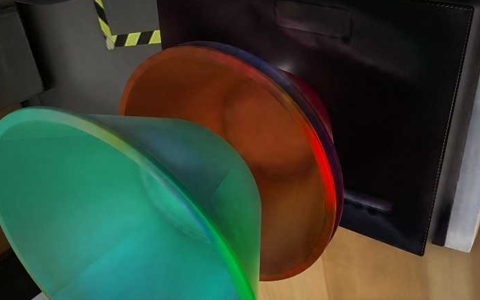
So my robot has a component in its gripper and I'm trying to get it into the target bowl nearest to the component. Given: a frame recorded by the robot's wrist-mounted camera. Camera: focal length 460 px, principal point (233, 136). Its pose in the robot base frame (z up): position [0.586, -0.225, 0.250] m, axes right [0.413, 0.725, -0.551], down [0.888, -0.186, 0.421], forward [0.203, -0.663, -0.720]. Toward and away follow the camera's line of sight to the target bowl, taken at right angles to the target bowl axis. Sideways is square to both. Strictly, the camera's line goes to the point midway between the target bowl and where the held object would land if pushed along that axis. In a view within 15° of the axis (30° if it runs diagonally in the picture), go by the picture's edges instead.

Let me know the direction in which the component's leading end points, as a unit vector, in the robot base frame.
[-0.05, -0.03, -1.00]
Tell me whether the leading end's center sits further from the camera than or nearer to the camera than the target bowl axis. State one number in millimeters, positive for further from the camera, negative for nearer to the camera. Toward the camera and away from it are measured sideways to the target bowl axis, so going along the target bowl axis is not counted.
-5.4
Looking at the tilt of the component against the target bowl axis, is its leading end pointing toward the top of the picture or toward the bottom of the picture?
up
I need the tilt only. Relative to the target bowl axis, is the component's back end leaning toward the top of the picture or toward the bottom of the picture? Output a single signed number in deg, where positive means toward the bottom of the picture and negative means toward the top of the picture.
3
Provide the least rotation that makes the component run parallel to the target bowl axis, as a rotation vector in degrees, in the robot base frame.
[2, -3, 0]
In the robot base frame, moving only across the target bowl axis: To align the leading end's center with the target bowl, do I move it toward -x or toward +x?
+x
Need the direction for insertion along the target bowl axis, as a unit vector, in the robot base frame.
[0.00, 0.00, -1.00]
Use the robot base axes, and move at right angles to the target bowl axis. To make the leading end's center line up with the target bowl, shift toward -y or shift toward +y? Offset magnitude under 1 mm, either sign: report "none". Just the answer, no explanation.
-y
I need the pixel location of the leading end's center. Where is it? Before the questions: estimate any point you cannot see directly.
(197, 183)
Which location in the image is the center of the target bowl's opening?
(211, 173)
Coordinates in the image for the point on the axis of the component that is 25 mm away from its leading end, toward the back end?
(162, 217)
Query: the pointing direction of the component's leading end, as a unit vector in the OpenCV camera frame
[0.50, -0.46, 0.73]
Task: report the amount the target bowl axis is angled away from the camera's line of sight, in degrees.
49
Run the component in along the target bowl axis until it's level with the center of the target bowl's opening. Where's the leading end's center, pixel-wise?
(216, 167)
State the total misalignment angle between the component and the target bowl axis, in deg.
4
